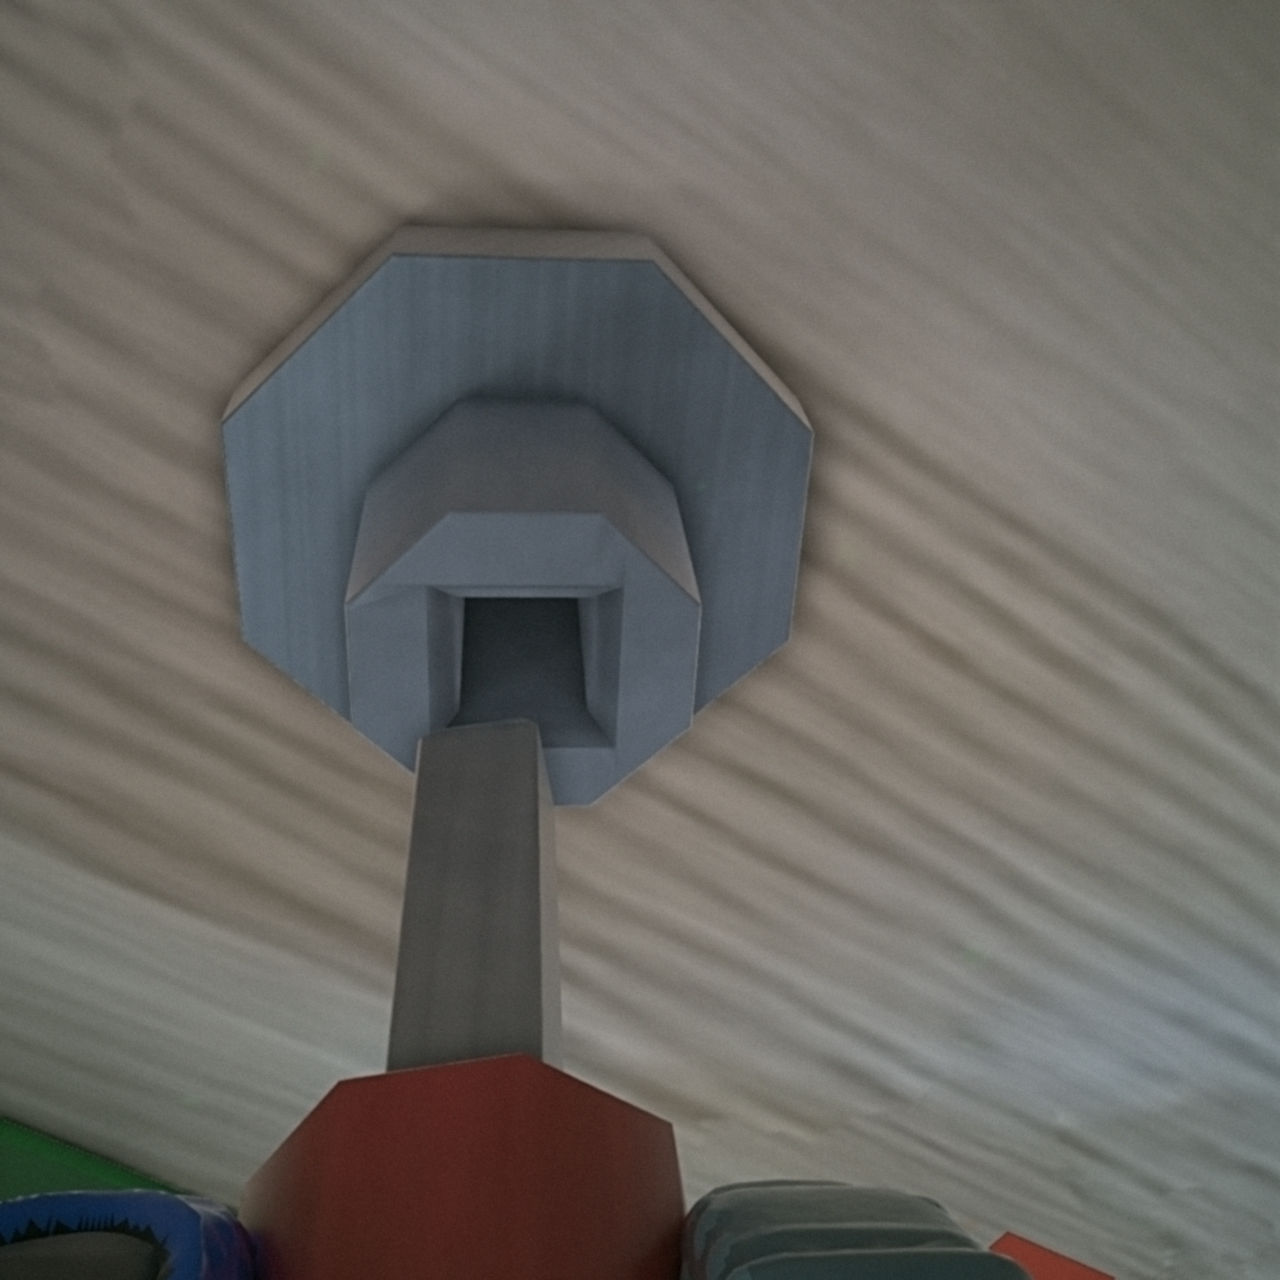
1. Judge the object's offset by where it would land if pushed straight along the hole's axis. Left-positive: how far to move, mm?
-2 mm
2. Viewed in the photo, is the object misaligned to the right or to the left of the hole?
Left
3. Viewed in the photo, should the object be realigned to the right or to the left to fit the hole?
Right
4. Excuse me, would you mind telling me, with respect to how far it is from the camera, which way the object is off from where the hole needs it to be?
Too far from the camera
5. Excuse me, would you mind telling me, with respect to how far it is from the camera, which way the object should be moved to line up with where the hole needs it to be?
Nearer the camera
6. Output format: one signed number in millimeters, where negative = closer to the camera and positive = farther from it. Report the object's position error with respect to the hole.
3
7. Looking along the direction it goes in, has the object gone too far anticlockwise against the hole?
Yes
